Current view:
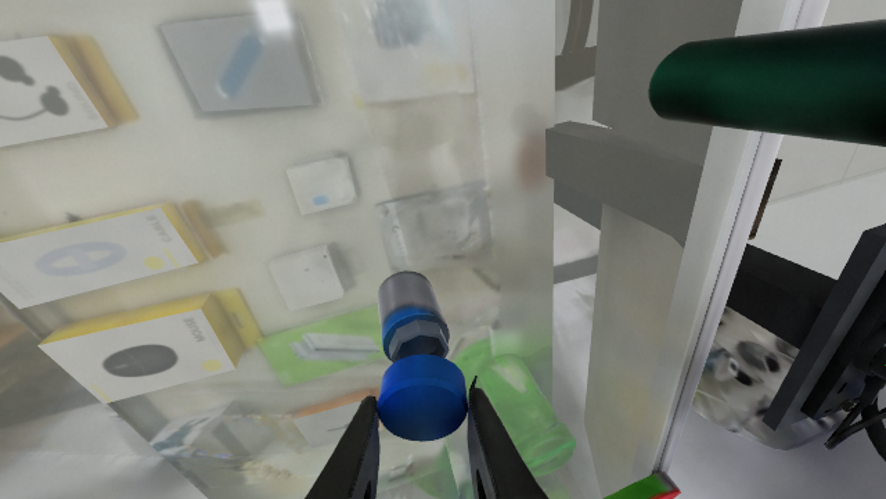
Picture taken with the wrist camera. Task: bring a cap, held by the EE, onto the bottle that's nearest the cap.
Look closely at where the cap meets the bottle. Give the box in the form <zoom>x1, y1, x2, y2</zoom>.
<zoom>360, 290, 500, 430</zoom>
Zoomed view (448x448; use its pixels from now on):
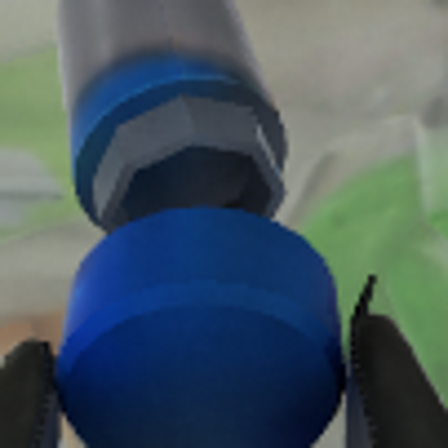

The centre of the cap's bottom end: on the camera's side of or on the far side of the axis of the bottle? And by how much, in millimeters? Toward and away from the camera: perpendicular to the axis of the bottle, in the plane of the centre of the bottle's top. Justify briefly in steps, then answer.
Leading end at (203, 307), bottle at (193, 208)
Gap along the axis ≈ 14.6 mm
Pushed straight on, it lands at (177, 198)
Its miss has a component of 13.8 px towards the camera
Scale that way ≈ 6.71 px/mm
Offset = 13.8 / 6.71 = 2.1 mm
=> 2.1 mm to the camera's side

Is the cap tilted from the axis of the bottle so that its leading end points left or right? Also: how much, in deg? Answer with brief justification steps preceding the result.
Leading end at (203, 307)
10 mm back along its center line: (201, 401)
If it were straight, that would be at (225, 399)
The difference has a component of 23.7 px left
At about 11.6 px/mm, that's 23.7 / 11.6 = 2.0 mm
Its rear end leans asin(2.0 / 10) = 12° that way, so its leading end points right
=> 12° right

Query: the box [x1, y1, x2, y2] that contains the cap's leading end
[67, 206, 338, 397]

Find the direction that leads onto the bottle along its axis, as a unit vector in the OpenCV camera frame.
[-0.24, -0.45, 0.86]

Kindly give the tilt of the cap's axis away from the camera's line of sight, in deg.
49

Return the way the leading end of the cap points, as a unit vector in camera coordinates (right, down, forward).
[-0.04, -0.45, 0.89]
